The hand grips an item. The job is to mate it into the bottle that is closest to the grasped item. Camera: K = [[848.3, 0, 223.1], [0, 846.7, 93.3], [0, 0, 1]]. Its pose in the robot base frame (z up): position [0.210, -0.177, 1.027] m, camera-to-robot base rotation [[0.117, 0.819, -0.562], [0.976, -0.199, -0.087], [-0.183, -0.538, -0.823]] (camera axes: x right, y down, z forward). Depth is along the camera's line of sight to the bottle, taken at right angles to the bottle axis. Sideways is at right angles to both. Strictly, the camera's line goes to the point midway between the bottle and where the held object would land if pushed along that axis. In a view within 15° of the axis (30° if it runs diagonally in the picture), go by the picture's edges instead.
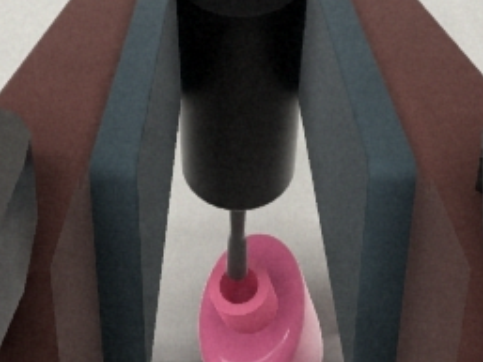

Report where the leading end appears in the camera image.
(237, 270)

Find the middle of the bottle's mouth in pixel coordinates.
(238, 284)

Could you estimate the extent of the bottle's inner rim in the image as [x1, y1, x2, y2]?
[219, 265, 258, 304]

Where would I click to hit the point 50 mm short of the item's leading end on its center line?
(239, 91)

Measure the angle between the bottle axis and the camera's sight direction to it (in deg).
22 deg

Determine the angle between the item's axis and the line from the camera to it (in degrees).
28 deg

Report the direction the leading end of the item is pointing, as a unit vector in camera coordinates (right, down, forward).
[0.01, 0.63, 0.77]

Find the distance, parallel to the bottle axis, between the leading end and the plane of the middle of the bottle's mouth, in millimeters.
3.0 mm

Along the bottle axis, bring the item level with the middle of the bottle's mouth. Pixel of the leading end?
(239, 276)

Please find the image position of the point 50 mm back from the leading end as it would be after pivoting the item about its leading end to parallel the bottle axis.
(171, 129)

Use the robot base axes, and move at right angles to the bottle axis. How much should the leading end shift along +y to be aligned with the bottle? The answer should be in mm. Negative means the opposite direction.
-0.4

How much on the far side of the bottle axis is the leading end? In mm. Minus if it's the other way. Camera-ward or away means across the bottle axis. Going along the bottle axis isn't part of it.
1.3

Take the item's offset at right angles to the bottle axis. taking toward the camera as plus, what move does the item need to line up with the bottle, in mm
+1.3 mm

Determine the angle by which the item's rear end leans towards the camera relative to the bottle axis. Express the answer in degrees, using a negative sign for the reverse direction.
-2

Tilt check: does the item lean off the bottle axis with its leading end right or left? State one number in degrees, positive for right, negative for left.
-12

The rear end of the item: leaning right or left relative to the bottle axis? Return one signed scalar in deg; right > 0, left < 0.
12

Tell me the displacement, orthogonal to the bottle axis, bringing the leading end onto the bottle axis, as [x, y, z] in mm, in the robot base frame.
[1.5, -0.4, 0.0]

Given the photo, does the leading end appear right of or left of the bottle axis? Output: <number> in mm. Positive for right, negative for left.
0.8

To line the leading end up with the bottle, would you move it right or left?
Left
